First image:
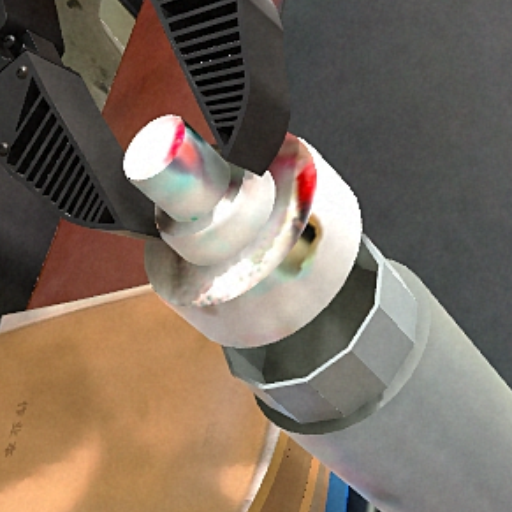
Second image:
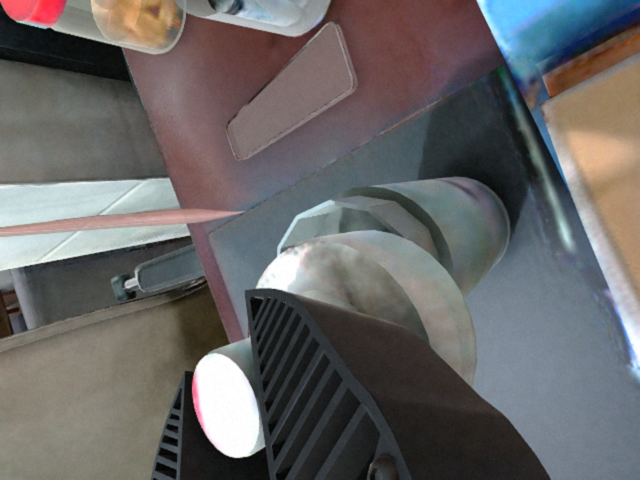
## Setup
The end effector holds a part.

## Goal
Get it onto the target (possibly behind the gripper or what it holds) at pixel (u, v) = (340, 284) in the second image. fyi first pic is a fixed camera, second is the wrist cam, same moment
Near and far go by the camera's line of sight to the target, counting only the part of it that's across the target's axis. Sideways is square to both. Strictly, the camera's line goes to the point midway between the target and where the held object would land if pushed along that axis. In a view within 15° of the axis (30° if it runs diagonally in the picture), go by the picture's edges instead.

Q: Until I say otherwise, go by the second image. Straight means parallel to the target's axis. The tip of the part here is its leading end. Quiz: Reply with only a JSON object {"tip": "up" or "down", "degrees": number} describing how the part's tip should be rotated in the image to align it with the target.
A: {"tip": "up", "degrees": 7}

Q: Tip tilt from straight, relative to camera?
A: 2° toward the camera.

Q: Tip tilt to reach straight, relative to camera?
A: 2° away from the camera.

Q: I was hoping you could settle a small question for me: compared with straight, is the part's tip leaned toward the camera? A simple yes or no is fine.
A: Yes

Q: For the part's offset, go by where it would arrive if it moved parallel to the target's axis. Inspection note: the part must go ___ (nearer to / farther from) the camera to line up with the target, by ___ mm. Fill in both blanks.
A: Farther from, 4.9 mm

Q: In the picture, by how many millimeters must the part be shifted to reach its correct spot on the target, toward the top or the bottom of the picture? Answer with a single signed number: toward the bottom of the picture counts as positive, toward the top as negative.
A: -17.6 mm
